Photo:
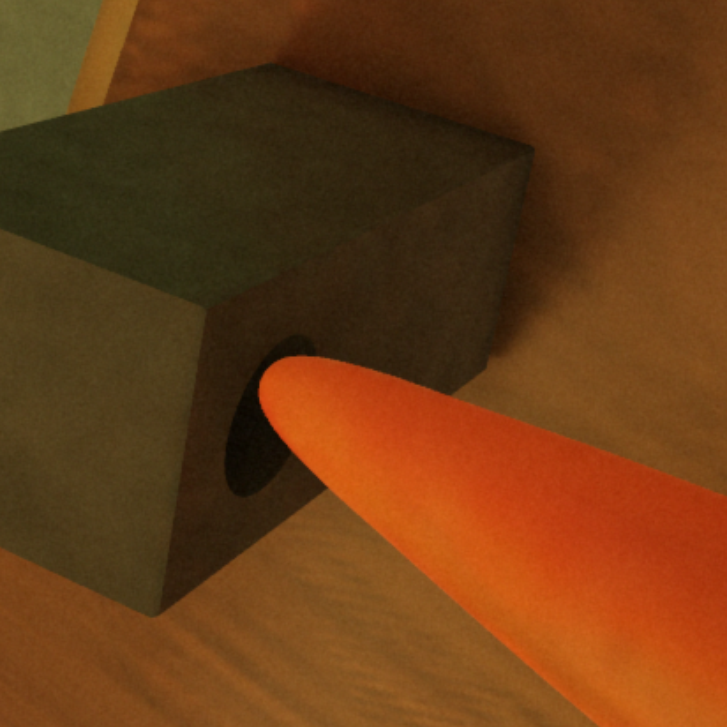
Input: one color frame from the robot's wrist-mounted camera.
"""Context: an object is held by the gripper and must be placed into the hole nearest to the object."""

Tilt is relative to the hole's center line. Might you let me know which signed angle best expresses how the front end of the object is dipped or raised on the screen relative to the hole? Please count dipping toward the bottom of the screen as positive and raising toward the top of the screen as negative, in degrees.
-8°

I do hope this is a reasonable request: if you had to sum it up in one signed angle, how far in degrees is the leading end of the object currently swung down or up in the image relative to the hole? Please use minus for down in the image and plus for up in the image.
+8°

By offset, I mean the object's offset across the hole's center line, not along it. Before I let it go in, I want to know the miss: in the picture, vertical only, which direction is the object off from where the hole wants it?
Up

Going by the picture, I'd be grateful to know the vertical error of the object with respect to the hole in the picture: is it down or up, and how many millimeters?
Up, 3 mm

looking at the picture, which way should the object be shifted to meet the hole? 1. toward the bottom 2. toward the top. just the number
1

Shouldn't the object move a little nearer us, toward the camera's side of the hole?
No

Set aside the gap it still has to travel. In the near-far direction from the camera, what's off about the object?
It's too near the camera.

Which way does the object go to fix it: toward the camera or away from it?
Away from the camera, 22 mm.
